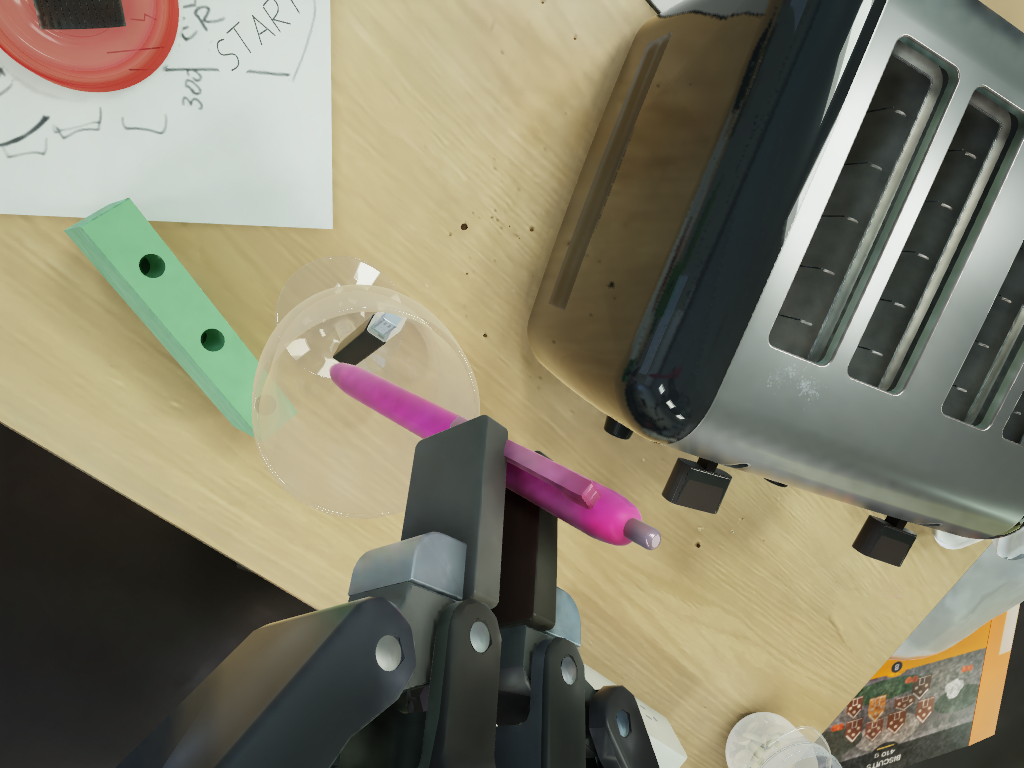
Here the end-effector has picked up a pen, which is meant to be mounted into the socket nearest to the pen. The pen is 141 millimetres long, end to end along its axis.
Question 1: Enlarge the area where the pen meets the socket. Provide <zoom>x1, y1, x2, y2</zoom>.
<zoom>100, 170, 380, 450</zoom>
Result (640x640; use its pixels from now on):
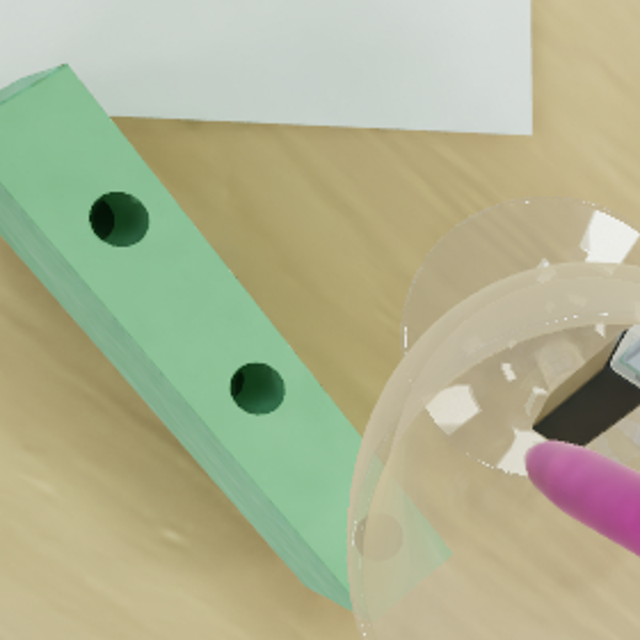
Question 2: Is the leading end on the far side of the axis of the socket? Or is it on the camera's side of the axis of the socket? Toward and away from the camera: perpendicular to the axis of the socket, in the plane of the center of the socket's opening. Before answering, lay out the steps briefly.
Leading end at (532, 456), socket at (257, 388)
Gap along the axis ≈ 144.5 mm
Pushed straight in, it lands at (231, 376)
Its miss has a component of 28.9 px towards the camera
Scale that way ≈ 4.84 px/mm
Offset = 28.9 / 4.84 = 6.0 mm
Answer: camera's side
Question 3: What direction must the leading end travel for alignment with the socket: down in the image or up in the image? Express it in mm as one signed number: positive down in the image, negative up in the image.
+1.2
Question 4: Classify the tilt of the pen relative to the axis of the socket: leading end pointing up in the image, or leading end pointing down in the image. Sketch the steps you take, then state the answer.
Leading end at (532, 456)
30 mm back along its center line: (621, 503)
If it were straight, that would be at (636, 483)
The difference has a component of 23.0 px down in the image
At about 7.67 px/mm, that's 23.0 / 7.67 = 3.0 mm
Its rear end leans asin(3.0 / 30) = 6° that way, so its leading end points up in the image
Answer: up
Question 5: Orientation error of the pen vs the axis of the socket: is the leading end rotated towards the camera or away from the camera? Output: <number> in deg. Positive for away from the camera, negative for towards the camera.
+2
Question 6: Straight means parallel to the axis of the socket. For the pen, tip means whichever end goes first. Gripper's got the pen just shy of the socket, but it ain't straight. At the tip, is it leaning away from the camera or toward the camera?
Away
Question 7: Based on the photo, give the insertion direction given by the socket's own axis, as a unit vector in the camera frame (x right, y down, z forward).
[-0.65, -0.14, 0.75]
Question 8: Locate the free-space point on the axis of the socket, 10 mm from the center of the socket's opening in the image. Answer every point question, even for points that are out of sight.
(272, 392)
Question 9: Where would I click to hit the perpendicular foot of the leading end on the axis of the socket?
(566, 473)
